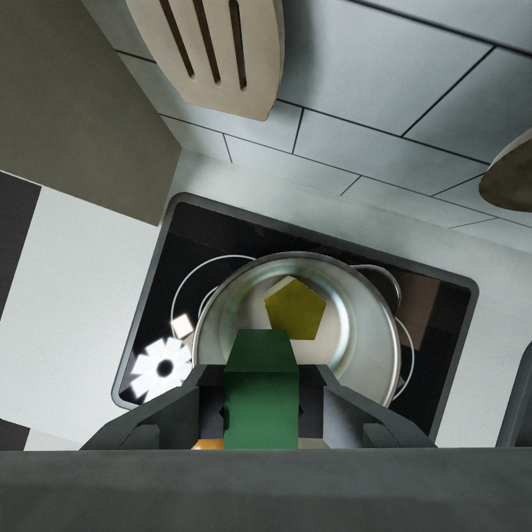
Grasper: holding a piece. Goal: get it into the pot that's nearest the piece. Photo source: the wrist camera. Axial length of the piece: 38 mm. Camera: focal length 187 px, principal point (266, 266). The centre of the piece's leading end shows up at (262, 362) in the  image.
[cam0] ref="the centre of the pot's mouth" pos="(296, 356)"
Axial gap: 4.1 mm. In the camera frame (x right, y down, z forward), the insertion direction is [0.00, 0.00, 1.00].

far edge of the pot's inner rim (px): (311, 456)
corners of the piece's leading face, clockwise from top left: (238, 328), (286, 329), (285, 394), (238, 394)
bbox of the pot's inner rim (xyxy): [196, 256, 396, 457]
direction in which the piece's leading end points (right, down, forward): [-0.01, -0.06, 1.00]
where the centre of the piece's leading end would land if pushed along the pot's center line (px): (262, 358)
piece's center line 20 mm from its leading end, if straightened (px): (261, 385)
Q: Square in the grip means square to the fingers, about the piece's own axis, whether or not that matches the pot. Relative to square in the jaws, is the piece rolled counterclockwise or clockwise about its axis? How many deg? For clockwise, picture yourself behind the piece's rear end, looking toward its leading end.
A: 0 deg
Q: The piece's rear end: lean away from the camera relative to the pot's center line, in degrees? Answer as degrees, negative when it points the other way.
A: 3
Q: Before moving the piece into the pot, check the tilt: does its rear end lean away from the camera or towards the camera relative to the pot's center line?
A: away
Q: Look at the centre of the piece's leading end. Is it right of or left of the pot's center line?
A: left
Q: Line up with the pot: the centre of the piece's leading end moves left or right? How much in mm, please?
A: 19.4 mm right
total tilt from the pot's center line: 3 deg
